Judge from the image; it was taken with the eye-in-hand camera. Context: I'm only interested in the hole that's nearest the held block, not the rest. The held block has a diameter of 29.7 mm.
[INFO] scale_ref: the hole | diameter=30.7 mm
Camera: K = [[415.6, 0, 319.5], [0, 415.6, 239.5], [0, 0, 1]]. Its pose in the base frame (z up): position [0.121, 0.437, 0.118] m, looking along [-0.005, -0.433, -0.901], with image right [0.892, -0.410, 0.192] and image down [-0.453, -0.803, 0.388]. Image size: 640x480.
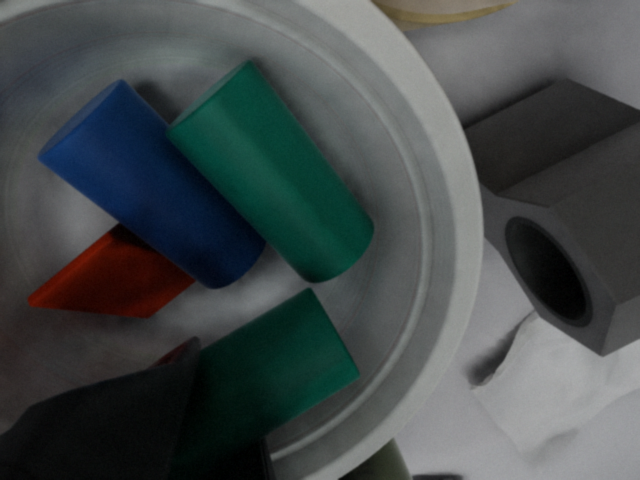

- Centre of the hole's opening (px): (543, 271)
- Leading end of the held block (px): (335, 330)
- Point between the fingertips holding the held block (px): (213, 393)
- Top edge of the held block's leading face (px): (310, 286)
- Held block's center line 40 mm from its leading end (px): (213, 403)
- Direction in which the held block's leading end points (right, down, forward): [0.86, -0.49, 0.10]
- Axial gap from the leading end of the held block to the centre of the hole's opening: 60.9 mm
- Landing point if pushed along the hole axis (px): (522, 235)

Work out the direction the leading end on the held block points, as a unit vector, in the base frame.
[0.99, 0.00, -0.11]

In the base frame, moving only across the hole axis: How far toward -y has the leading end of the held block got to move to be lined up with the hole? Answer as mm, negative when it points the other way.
9.4

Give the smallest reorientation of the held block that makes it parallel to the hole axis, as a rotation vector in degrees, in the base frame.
[0, -6, 0]

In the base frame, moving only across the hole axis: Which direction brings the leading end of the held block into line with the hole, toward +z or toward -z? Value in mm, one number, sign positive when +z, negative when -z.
6.8

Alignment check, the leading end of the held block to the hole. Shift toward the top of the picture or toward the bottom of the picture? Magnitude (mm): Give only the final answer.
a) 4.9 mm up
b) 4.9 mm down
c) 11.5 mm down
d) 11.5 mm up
c

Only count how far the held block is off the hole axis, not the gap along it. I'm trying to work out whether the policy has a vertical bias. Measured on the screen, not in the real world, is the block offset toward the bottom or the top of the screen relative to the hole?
Top

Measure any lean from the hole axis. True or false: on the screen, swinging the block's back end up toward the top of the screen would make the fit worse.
False

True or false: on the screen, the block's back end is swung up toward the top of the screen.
False

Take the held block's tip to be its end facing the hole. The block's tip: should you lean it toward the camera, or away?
toward

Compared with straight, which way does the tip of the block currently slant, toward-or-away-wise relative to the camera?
Away from the camera
